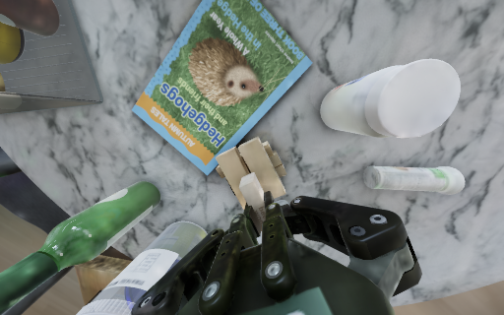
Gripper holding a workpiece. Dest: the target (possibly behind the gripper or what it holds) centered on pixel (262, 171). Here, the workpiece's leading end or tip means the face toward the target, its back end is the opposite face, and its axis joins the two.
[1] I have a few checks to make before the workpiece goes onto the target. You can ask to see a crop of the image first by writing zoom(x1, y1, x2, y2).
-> zoom(180, 90, 380, 290)
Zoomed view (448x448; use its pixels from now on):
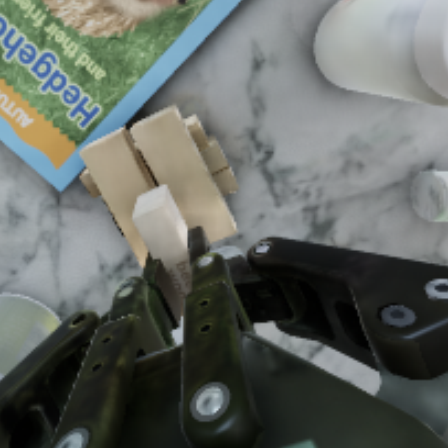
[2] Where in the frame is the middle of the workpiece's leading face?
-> [183, 254]
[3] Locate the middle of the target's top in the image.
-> [185, 183]
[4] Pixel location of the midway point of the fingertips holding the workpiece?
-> [183, 253]
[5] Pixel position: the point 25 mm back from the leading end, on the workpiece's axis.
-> [184, 285]
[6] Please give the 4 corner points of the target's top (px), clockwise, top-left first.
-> [127, 130], [173, 106], [238, 233], [194, 251]
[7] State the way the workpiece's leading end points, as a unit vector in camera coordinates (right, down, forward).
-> [0.05, -0.21, 0.98]
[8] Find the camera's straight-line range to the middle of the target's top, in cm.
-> 17.2 cm
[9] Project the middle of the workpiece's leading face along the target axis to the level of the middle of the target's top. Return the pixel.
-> [183, 237]
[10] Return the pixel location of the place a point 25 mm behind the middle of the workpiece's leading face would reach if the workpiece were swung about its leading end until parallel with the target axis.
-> [183, 288]
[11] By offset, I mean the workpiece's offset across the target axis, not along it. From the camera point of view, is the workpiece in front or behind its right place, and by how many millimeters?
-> Behind, 31 mm
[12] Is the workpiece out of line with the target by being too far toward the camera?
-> No
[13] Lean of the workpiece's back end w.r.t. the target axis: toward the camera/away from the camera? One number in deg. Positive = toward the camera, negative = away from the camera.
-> 3.3
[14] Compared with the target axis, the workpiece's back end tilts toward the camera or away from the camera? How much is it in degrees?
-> Toward, 3.3°
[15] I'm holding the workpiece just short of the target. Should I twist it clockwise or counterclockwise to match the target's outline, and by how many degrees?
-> Counterclockwise, 2.5 degrees.
